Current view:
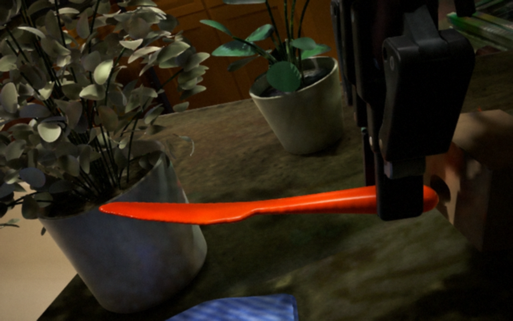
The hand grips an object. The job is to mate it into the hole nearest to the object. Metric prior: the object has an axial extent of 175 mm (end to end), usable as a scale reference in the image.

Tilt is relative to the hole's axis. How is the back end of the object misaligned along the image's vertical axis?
Tilted up
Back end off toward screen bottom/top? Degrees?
Toward screen top, 4°
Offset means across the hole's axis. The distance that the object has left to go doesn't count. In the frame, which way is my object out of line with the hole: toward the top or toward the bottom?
bottom
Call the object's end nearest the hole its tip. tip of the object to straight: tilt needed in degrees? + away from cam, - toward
+4°
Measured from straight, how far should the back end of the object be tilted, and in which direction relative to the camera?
4°, toward the camera
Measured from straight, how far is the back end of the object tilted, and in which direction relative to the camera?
4°, away from the camera
